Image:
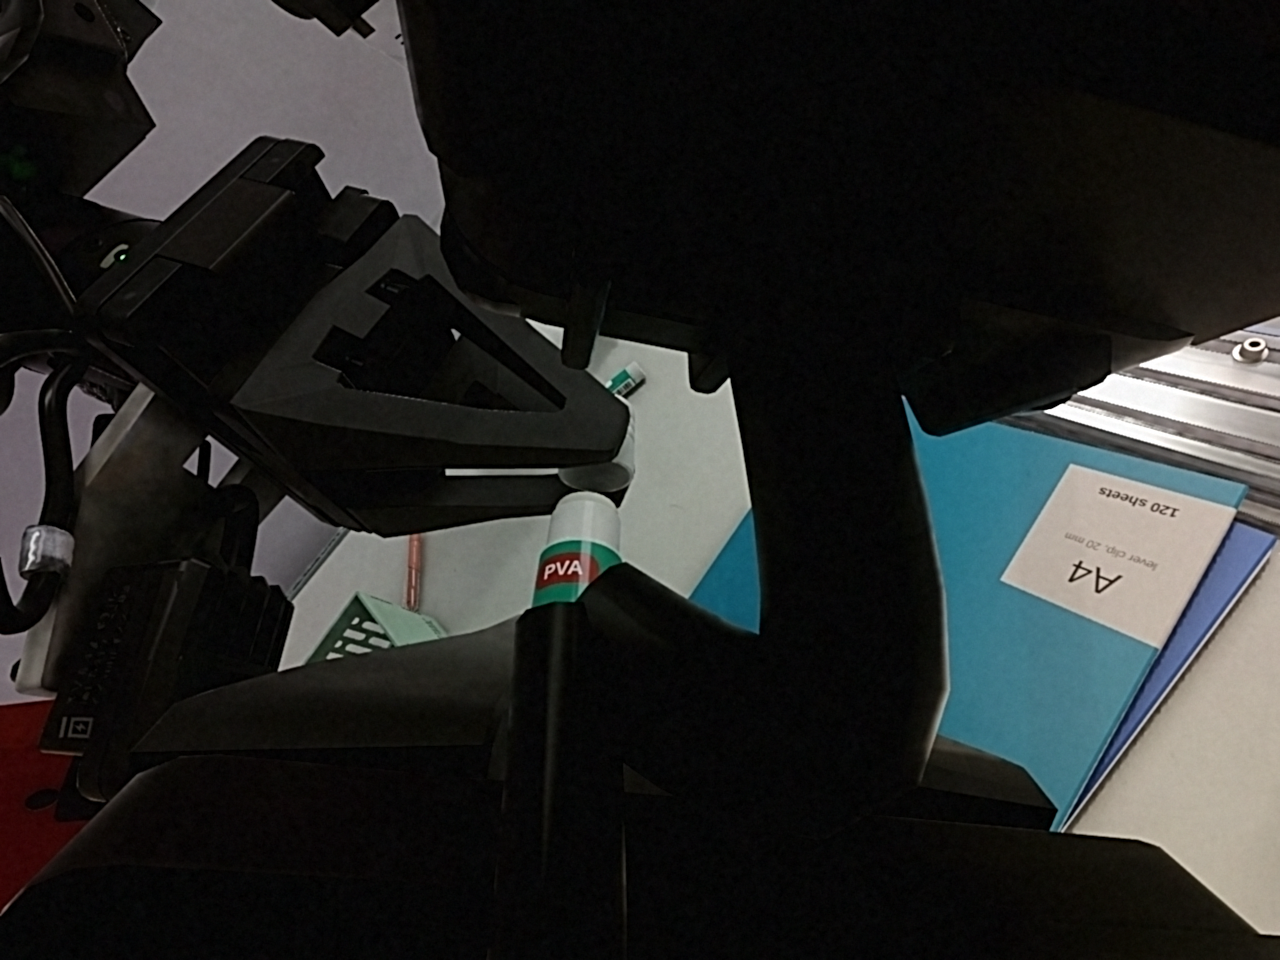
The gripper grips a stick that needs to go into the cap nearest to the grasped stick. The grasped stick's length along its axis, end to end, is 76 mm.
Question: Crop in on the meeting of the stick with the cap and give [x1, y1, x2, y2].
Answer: [500, 430, 710, 640]
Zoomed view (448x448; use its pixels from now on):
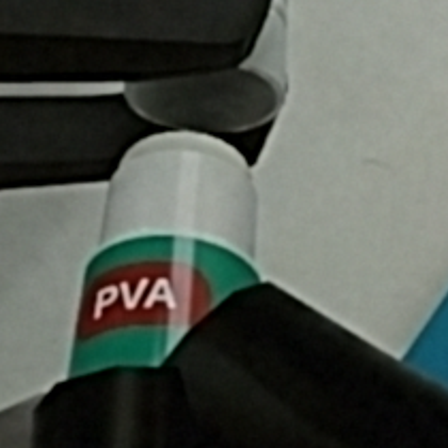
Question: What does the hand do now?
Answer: Tilt the stick's rear end 2° to the right and 14° further from the camera, pivoting on its leading end. Move the stick 2 mm to the right. Then push it straight in.
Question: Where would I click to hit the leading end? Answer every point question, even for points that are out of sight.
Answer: [186, 172]
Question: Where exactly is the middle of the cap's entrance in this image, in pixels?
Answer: [204, 97]
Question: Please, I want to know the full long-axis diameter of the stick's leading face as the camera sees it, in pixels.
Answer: 134 px
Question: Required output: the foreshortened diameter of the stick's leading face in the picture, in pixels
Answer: 84 px
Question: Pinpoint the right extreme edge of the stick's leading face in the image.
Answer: [252, 177]
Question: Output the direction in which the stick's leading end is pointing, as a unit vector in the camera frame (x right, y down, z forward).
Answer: [0.02, -0.74, 0.68]
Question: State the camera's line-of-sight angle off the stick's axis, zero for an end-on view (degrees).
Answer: 51°
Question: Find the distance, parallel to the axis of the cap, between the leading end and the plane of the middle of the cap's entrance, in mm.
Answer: 10 mm
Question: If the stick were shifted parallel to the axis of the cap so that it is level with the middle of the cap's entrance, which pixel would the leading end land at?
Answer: [190, 98]
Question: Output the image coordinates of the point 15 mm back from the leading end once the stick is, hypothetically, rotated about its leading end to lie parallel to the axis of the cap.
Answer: [178, 294]
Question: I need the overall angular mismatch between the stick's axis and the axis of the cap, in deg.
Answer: 15°
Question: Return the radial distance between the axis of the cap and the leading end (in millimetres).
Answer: 2 mm
